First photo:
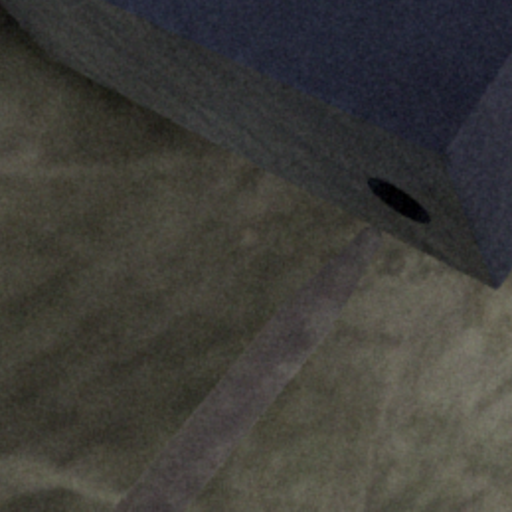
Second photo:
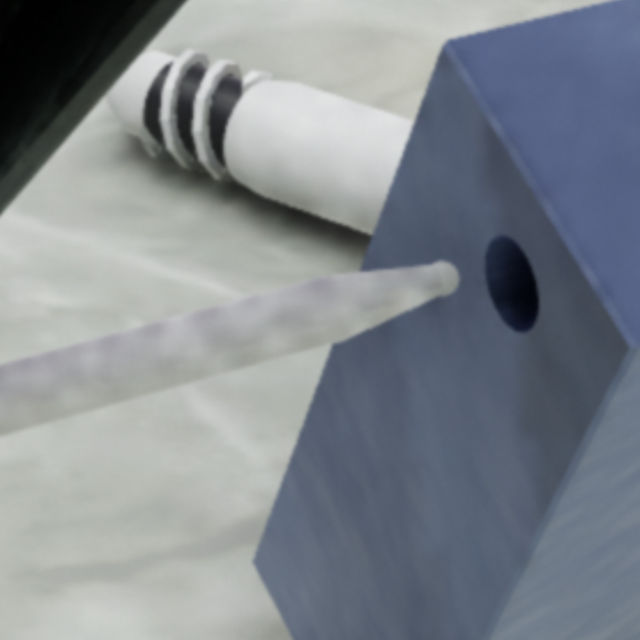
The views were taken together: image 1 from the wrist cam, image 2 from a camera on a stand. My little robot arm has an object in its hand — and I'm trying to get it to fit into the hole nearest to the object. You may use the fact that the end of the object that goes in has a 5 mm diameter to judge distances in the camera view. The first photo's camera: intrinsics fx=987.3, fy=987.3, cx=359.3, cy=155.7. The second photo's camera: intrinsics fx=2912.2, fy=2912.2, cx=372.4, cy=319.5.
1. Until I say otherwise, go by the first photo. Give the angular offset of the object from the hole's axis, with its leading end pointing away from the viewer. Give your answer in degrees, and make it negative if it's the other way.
+1
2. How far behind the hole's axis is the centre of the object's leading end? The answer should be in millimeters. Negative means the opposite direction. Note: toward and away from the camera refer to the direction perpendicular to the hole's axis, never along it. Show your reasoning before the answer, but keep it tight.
The first photo: leading end at (378, 229), hole at (398, 200)
The second photo: leading end at (457, 274), hole at (511, 284)
Let g be the gap along the axis, d the offset away from the first photo's camera, and s the offset to the right in the first photo
s ≈ -0.1 mm
In the first photo it looks 3.5 mm out along the axis: 0.96 g + 0.27 d = 3.5
In the second photo it looks -1.8 mm across the axis (down is positive): 1.0 d - 0.05 s = -1.8
Solving: g = 4.2 mm, d = -1.8 mm
Answer: -1.8
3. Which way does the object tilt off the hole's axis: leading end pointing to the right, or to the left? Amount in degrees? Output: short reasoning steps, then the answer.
Leading end at (378, 229)
30 mm back along its center line: (172, 480)
If it were straight, that would be at (195, 498)
The difference has a component of 28.5 px to the left
At about 11.16 px/mm, that's 28.5 / 11.16 = 2.6 mm
Its back end leans asin(2.6 / 30) = 5° that way, so its leading end points to the right
Answer: right, 5°
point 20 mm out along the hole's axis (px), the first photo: (285, 367)
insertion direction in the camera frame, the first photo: [0.55, -0.78, 0.29]
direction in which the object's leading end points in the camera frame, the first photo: [0.62, -0.73, 0.29]
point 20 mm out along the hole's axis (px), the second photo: (279, 350)
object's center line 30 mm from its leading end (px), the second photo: (84, 377)
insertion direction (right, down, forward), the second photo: [0.87, -0.25, 0.43]
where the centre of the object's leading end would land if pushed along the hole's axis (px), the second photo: (503, 261)
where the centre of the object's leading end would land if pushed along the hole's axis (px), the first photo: (401, 196)
